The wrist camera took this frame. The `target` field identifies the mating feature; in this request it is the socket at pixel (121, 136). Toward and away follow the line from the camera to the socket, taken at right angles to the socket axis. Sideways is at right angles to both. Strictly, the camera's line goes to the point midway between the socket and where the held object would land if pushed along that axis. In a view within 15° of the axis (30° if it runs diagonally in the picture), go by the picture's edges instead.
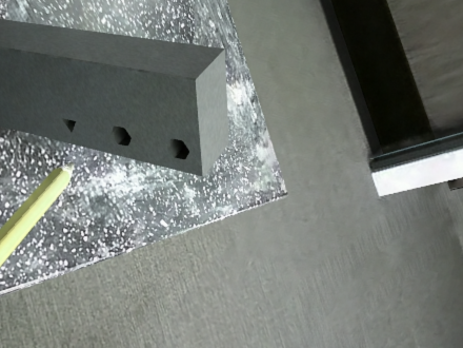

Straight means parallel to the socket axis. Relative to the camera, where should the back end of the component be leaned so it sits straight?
Away from the camera
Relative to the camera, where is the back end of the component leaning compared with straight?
Toward the camera
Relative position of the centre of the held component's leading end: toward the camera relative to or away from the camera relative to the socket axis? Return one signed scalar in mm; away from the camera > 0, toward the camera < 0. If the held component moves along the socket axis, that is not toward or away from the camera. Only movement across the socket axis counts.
8.6
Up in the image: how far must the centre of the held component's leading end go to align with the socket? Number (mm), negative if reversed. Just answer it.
-6.0
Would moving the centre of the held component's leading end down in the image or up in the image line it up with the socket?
Down
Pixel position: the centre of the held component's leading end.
(72, 164)
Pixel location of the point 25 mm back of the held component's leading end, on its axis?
(45, 195)
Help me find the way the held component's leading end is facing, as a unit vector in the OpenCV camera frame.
[0.32, -0.46, 0.83]
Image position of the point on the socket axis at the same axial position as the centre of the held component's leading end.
(91, 165)
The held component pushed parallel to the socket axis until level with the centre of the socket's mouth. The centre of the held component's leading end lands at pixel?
(101, 135)
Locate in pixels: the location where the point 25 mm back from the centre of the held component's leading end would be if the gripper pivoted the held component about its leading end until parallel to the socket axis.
(34, 200)
